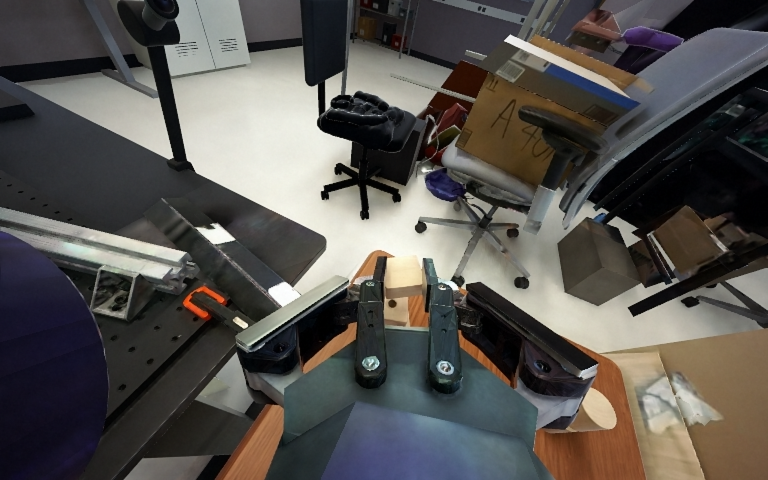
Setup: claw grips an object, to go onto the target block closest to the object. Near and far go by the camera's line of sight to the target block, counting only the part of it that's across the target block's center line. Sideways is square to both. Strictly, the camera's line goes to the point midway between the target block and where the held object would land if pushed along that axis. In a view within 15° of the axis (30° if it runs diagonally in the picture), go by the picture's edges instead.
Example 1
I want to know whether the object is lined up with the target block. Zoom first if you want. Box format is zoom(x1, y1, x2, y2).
zoom(350, 250, 450, 350)
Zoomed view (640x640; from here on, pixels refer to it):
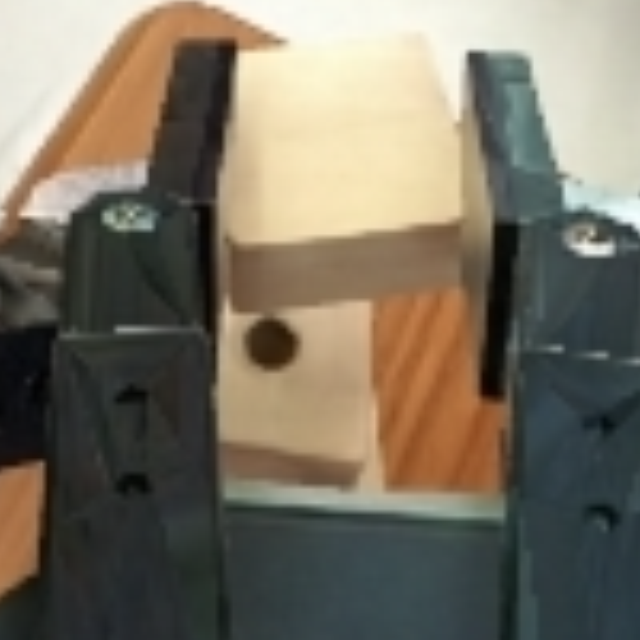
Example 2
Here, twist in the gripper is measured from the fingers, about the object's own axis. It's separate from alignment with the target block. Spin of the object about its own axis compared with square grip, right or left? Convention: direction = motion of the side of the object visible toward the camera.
right
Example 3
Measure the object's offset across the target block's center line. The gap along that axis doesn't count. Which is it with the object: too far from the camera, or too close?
Too far from the camera, 1.5 mm.
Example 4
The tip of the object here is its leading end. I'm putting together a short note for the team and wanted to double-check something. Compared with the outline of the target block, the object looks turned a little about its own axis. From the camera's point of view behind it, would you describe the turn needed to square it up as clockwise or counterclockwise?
Clockwise
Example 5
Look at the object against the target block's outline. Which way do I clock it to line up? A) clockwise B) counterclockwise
A
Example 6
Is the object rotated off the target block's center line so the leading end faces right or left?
right
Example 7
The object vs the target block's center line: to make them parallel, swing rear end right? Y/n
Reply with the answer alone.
yes
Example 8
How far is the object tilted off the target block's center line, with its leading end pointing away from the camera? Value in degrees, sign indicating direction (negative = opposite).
-0.1
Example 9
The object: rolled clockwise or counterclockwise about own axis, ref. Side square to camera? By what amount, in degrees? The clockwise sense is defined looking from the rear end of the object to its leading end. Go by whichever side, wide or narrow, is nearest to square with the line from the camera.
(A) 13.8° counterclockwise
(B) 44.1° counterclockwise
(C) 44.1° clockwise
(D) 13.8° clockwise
A
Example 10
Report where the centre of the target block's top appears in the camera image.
(271, 342)
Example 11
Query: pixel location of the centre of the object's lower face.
(328, 204)
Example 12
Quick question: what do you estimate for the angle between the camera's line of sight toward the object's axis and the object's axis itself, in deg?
36.0°
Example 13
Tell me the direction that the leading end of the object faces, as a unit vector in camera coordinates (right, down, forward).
[0.02, 0.72, 0.70]
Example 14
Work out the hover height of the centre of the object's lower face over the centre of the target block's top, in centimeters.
3.48 cm
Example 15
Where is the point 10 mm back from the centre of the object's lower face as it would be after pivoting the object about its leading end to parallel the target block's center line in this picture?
(347, 161)
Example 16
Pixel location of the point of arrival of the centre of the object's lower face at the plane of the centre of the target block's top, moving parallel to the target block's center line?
(273, 333)
